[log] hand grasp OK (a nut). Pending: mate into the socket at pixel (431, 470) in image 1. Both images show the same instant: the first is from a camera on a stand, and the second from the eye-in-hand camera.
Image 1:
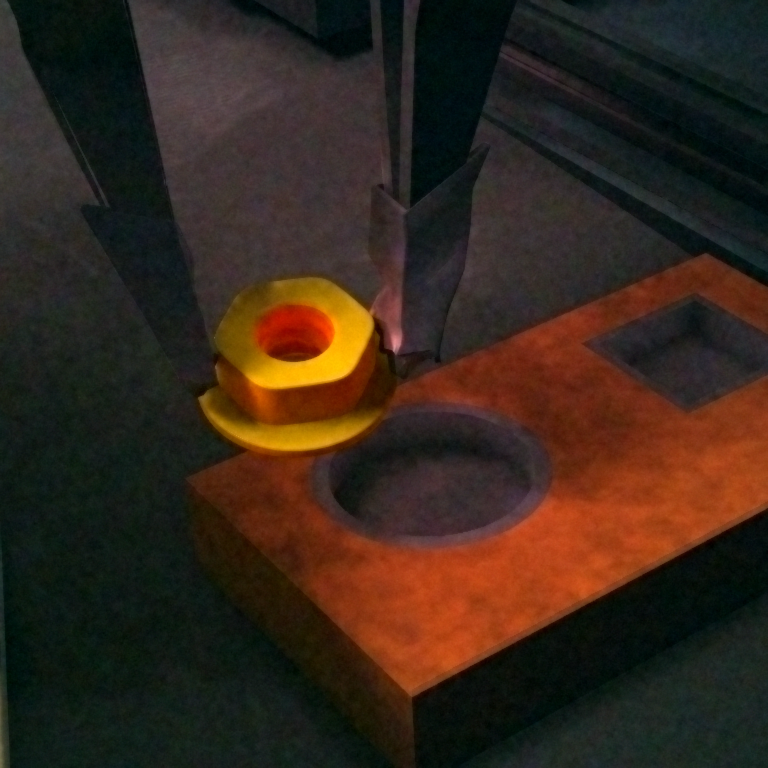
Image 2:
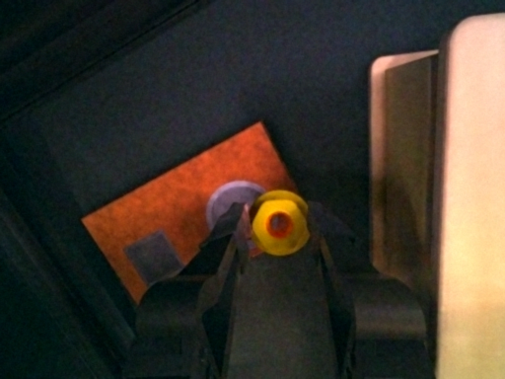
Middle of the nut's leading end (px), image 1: (297, 383)
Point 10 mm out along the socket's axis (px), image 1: (429, 427)
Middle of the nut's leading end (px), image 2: (279, 222)
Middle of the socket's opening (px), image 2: (241, 216)
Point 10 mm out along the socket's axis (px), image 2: (239, 221)
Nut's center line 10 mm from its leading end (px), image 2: (279, 224)
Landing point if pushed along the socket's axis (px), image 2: (279, 207)
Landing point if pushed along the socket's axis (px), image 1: (308, 504)
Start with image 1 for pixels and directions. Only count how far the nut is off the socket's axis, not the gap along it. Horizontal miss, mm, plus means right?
-22.9 mm
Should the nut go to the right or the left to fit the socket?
It should go to the right.
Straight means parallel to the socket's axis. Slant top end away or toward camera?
away
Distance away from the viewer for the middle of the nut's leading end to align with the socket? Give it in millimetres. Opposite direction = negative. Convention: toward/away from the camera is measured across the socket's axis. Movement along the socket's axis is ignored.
7.7
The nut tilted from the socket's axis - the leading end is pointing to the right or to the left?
Left
